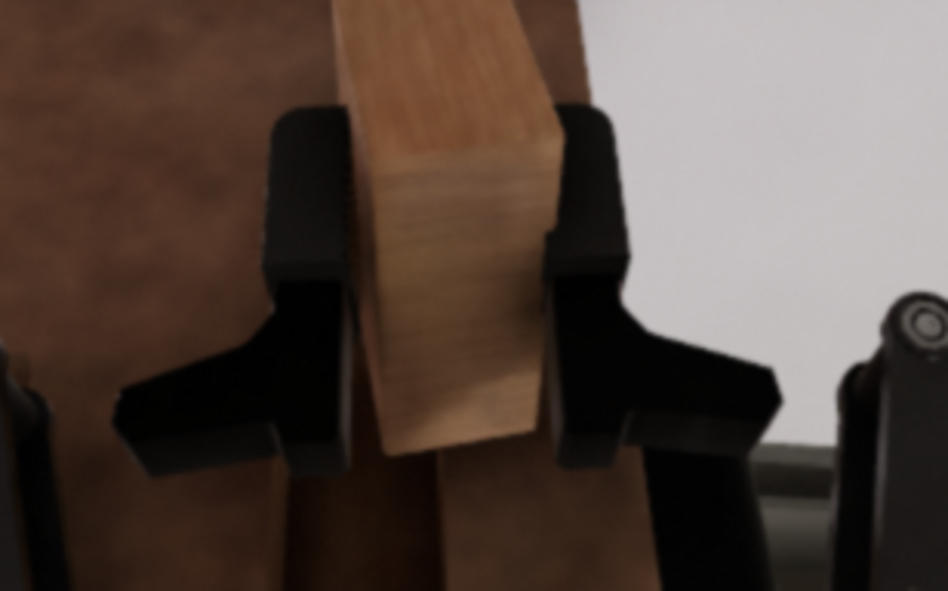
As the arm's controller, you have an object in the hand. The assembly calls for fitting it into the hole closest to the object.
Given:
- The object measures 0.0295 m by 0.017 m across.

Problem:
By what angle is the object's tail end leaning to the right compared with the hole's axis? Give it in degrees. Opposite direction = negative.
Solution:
-1

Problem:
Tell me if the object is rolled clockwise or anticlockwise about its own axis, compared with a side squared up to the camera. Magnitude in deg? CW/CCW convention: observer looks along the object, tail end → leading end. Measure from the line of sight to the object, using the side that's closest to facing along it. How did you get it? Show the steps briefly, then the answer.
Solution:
Across its leading end, its midline runs from (365, 350) to (506, 327)
Square to the camera, that would run from (364, 339) to (508, 338)
So it's rolled about 11° anticlockwise
Final answer: 11 degrees anticlockwise

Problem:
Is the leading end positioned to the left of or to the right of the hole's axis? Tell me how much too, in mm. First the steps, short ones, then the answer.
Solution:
Leading end at (436, 338), hole at (357, 469)
Gap along the axis ≈ 9.4 mm
Pushed straight in, it lands at (435, 373)
Its miss has a component of 79.4 px to the right
Scale that way ≈ 8.3 px/mm
Offset = 79.4 / 8.3 = 9.6 mm
Final answer: 9.6 mm right

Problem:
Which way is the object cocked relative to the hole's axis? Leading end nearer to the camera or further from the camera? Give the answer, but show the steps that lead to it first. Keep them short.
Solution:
Leading end at (436, 338)
30 mm back along its center line: (436, 154)
If it were straight, that would be at (442, 198)
The difference has a component of 46.8 px further from the camera
At about 8.31 px/mm, that's 46.8 / 8.31 = 5.6 mm
Its tail end leans asin(5.6 / 30) = 11° that way, so its leading end points nearer to the camera
Final answer: Nearer

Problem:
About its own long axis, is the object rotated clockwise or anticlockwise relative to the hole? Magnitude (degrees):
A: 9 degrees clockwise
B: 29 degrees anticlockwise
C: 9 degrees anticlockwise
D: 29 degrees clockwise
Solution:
C

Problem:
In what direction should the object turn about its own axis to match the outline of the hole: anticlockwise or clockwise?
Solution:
Clockwise

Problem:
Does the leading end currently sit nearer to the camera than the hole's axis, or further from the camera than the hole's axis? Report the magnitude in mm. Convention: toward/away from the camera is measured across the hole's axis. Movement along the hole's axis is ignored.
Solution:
11.8 mm further

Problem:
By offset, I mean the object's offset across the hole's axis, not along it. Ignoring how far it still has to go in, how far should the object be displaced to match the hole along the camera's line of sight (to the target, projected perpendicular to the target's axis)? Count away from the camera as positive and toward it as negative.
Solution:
-11.8 mm

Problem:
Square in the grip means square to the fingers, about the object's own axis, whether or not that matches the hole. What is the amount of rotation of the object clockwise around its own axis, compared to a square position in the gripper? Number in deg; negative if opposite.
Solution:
-9

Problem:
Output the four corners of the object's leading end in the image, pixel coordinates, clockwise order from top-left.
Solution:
(348, 256), (480, 236), (537, 432), (384, 460)

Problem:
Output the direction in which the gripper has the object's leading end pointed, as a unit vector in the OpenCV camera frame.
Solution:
[-0.02, 0.75, 0.66]

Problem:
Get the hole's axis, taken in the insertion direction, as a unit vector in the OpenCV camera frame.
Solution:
[-0.05, 0.62, 0.79]

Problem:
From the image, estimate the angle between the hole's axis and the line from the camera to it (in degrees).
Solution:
21
